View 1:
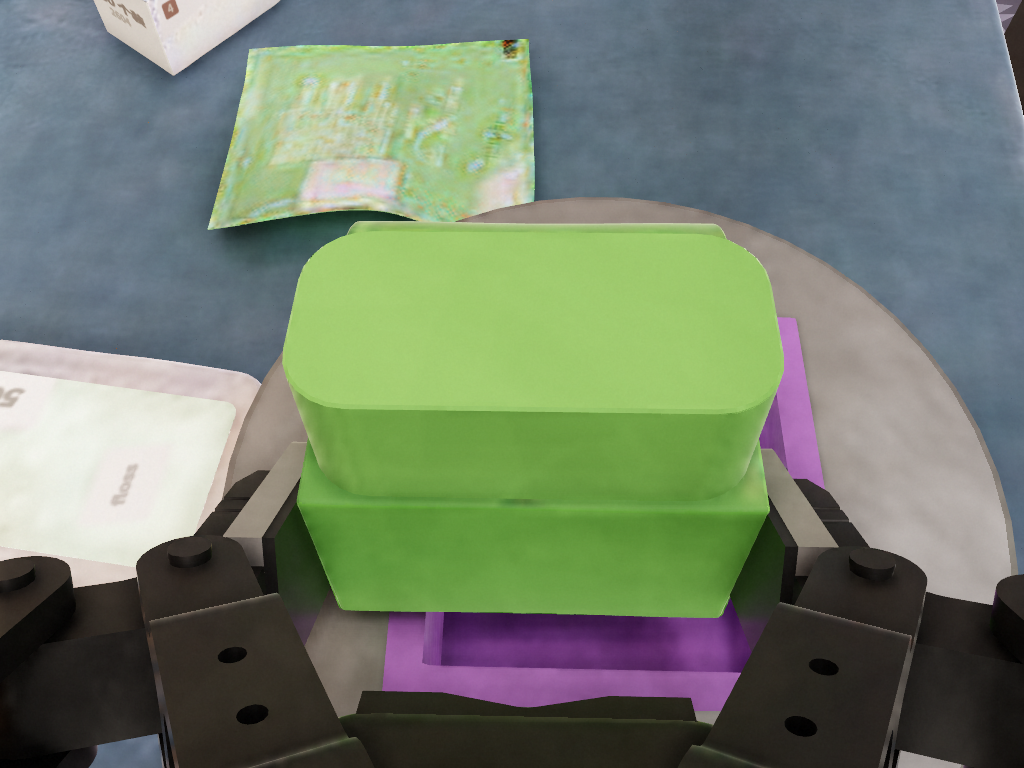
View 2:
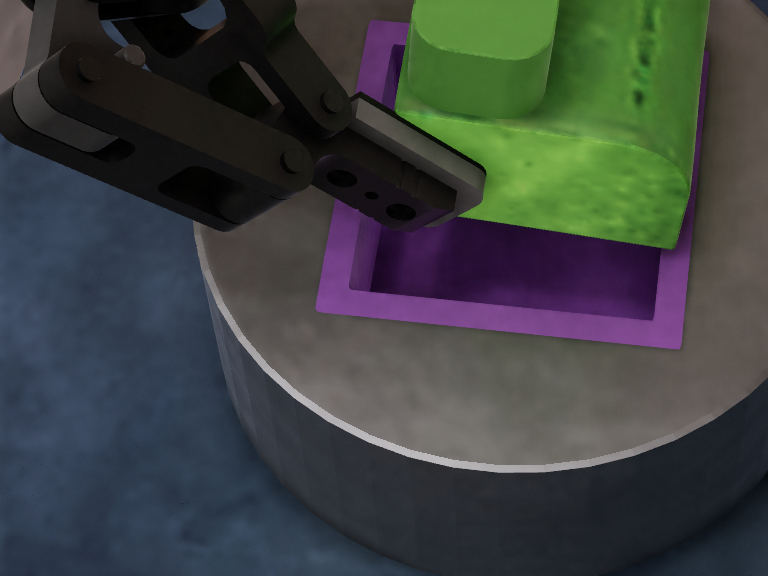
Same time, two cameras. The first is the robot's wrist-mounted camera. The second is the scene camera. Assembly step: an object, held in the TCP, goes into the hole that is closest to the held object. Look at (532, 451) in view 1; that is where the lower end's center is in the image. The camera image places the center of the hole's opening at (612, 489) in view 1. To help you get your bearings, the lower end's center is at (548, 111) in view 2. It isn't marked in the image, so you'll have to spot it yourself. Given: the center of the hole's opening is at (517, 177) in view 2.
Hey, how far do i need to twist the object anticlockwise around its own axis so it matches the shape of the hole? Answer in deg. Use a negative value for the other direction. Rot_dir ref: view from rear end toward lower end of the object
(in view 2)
0

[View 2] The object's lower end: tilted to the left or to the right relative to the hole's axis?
left

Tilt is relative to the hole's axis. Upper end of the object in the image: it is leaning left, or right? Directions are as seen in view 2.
right

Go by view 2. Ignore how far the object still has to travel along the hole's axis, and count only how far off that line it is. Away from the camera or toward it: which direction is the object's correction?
Toward the camera.

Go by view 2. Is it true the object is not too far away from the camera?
No
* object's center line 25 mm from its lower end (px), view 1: (532, 372)
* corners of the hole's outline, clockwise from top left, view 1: (445, 338), (769, 342), (817, 674), (422, 666)
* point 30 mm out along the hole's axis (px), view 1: (628, 411)
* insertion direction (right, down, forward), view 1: [0.01, 0.51, 0.86]
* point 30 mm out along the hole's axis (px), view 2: (517, 100)
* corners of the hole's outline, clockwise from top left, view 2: (391, 43), (680, 70), (653, 321), (347, 289)
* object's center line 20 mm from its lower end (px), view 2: (556, 59)
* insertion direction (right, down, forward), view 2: [0.05, 0.51, 0.86]
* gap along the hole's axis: 5 mm
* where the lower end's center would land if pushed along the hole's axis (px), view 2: (547, 124)
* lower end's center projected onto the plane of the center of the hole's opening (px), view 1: (532, 463)
